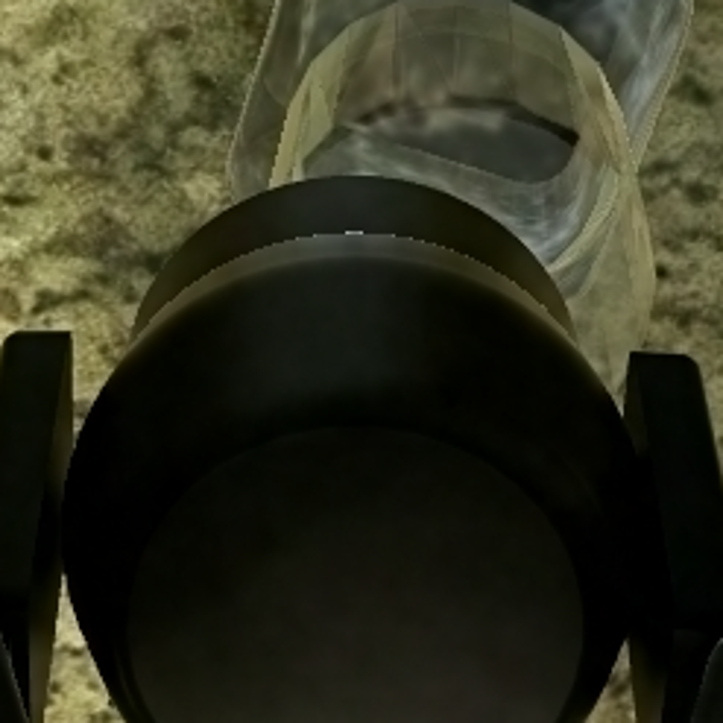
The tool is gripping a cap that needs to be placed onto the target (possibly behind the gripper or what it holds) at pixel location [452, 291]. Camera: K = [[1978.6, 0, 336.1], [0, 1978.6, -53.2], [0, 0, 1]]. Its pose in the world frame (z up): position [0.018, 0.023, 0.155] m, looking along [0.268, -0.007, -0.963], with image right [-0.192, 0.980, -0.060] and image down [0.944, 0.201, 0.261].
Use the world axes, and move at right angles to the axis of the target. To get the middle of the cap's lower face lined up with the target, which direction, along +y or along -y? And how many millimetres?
9.1 mm +y
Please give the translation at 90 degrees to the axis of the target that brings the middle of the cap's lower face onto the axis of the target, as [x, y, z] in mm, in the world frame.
[-6.8, 9.1, 0.0]
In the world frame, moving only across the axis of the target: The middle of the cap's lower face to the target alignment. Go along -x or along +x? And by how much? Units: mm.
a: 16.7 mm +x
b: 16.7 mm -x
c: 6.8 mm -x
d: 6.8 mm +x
c
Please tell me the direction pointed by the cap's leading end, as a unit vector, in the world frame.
[0.00, -0.06, -1.00]
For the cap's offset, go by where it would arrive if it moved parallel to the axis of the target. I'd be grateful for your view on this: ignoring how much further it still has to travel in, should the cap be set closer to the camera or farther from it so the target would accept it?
closer
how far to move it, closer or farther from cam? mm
closer, 5.4 mm
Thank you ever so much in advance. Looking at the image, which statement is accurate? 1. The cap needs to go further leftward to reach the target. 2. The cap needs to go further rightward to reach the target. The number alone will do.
2
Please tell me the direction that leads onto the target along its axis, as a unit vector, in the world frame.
[0.00, 0.00, -1.00]
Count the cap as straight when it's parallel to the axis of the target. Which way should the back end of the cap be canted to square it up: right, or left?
It should be canted left.
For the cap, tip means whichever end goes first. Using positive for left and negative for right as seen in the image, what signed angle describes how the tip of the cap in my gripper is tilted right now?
3°
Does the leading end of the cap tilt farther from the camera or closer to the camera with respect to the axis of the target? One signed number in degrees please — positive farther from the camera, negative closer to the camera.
0
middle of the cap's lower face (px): (353,386)
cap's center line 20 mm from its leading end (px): (353,488)
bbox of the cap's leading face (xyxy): [124, 173, 582, 587]
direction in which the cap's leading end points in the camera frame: [0.00, -0.27, 0.96]
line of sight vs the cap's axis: 28°
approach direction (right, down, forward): [0.06, -0.26, 0.96]
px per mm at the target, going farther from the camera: 8.4
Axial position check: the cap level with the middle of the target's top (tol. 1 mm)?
no
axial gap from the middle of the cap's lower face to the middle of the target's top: 13.2 mm
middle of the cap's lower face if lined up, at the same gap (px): (452,346)
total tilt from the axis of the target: 3°
